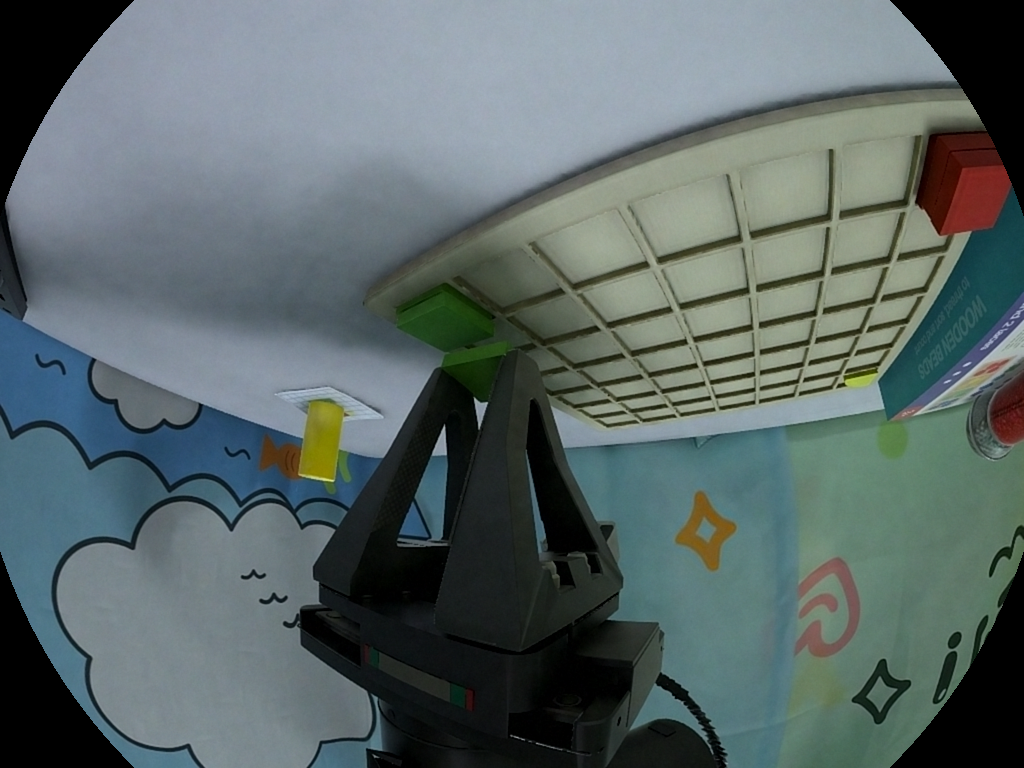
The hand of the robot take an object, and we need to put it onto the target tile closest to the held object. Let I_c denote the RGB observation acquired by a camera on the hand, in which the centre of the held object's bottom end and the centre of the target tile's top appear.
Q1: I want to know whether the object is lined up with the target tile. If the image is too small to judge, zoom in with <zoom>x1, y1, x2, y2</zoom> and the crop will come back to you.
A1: <zoom>330, 180, 640, 490</zoom>
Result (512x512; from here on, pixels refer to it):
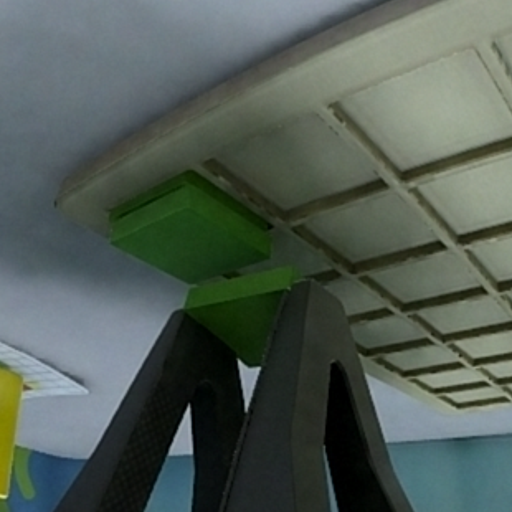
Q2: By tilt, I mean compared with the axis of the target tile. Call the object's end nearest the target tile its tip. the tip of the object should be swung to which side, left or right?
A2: left
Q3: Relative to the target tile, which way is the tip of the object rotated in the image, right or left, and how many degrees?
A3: Right, 7 degrees
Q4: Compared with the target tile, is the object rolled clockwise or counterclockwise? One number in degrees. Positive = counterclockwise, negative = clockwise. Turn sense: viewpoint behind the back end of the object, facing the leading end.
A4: -7
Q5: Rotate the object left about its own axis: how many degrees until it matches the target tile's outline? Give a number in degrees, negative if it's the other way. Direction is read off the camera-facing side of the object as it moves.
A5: 7
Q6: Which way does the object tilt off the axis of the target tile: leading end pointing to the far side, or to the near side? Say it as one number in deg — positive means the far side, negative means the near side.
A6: 9
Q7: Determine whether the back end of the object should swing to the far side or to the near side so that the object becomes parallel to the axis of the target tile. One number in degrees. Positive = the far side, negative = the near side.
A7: 9
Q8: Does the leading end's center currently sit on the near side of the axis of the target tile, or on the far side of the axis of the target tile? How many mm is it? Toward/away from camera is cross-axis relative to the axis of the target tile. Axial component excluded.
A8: Far side, 0.6 mm
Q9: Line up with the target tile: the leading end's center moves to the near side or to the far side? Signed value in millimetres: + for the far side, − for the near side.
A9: -0.6
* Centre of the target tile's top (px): [189, 250]
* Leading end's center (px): [271, 311]
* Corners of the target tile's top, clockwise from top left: [106, 243], [187, 205], [272, 259], [190, 286]
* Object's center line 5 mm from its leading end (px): [266, 331]
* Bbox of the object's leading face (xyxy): [187, 264, 351, 348]
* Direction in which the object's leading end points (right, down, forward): [0.15, -0.85, 0.50]
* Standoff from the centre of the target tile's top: 11.7 mm
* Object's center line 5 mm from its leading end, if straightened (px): [269, 333]
